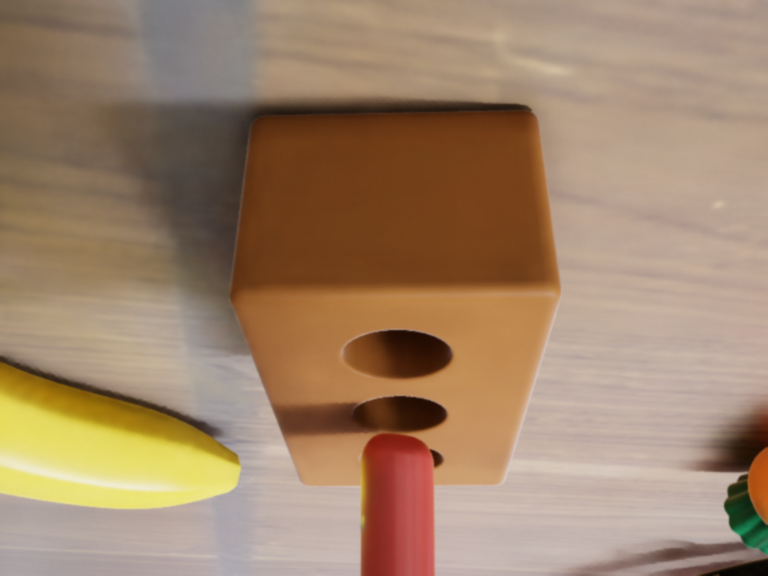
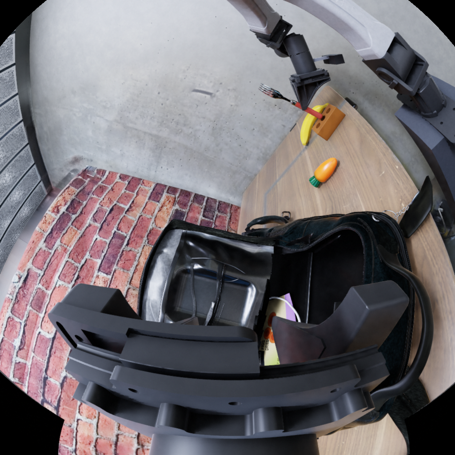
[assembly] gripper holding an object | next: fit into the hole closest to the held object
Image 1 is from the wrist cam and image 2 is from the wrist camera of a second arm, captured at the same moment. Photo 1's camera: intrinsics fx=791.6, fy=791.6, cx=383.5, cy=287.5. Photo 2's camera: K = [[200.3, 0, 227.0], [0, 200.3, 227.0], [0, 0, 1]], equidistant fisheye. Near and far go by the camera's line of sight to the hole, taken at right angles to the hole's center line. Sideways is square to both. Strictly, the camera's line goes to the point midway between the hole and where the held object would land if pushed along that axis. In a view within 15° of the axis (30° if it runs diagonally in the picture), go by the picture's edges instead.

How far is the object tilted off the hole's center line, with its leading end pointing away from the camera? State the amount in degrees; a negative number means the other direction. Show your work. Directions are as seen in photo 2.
If it were straight, the object would be seen about 66° from end-on
It's seen about 71° from end-on
Its tail end leans 71 - 66 = 5° further from the camera, so its leading end points nearer to the camera
Answer: -5

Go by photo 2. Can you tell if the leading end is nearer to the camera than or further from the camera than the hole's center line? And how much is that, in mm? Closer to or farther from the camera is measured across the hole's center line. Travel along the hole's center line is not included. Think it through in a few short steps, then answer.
Photo 2: leading end at (321, 117), hole at (323, 118)
Photo 1: leading end at (397, 436), hole at (399, 415)
Let g be the gap along the axis, d the offset away from photo 2's camera, and s the offset downward in photo 2
s ≈ 0.4 mm
In photo 2 it looks 4.3 mm out along the axis: 0.91 g + 0.41 d = 4.3
In photo 1 it looks -0.5 mm across the axis (right is positive): -1.0 d = -0.5
Solving: g = 4.5 mm, d = 0.5 mm
Answer: 0.5 mm further

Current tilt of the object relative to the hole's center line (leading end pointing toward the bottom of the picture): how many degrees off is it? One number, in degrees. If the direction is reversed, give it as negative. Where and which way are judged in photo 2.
-6
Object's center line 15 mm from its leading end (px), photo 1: (391, 508)
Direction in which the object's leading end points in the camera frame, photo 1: [0.08, -0.89, 0.44]
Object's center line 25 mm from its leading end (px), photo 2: (314, 113)
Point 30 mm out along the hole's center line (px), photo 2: (315, 112)
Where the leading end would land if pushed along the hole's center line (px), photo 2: (323, 118)
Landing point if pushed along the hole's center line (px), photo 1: (397, 416)
